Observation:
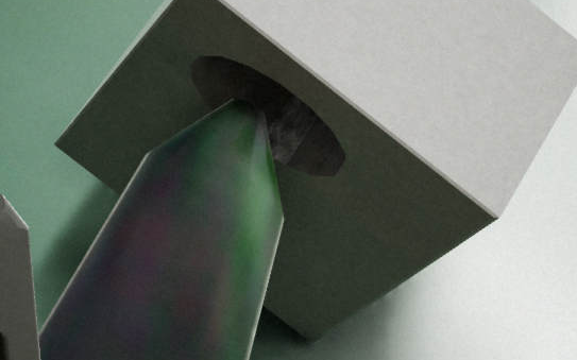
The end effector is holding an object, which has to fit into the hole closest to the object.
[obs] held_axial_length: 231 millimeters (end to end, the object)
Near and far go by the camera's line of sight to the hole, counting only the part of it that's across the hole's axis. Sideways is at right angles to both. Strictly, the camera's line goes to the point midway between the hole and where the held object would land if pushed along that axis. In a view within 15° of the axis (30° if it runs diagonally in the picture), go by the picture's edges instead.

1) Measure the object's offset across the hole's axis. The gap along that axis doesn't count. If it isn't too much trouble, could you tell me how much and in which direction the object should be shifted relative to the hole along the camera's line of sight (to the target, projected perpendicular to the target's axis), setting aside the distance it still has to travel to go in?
0.9 mm away from the camera

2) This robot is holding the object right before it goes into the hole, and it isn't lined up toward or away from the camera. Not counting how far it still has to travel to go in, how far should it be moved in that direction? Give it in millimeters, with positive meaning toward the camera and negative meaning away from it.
-0.9 mm

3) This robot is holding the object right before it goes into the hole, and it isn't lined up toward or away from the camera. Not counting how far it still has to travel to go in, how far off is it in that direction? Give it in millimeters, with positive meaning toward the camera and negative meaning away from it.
+0.9 mm

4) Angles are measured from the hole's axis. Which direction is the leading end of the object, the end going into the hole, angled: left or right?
left

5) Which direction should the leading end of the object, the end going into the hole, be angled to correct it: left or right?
right

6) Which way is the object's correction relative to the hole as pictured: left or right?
Right

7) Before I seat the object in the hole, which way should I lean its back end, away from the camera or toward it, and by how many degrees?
Toward the camera, by 2 degrees.
